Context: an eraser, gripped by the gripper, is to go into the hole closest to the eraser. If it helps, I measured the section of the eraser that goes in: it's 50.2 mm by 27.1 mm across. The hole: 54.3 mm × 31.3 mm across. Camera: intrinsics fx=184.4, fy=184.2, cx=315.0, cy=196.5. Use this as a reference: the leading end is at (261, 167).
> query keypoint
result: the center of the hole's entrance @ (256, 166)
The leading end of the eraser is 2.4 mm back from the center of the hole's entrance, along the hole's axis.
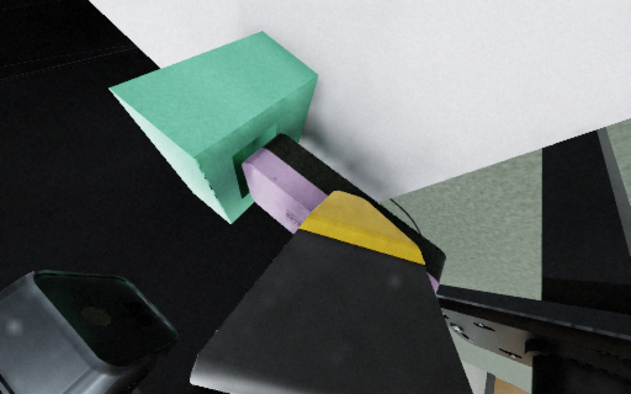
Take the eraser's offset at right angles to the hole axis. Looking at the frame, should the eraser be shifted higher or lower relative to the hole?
Lower

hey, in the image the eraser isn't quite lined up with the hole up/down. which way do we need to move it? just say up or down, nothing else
down
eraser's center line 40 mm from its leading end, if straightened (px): (310, 207)

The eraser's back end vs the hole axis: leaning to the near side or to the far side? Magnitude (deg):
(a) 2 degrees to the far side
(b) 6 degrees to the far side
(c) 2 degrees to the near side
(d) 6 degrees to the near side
d

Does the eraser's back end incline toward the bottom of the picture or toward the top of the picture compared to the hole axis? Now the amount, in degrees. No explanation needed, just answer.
up, 1 degree

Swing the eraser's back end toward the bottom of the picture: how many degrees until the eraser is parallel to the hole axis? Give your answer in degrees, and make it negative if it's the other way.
1
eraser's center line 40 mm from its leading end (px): (311, 206)
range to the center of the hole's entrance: 12.3 cm
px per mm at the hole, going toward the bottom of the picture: 1.6
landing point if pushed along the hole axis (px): (258, 164)
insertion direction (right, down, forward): [-0.78, -0.63, 0.03]
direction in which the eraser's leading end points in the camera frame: [-0.78, -0.61, 0.14]
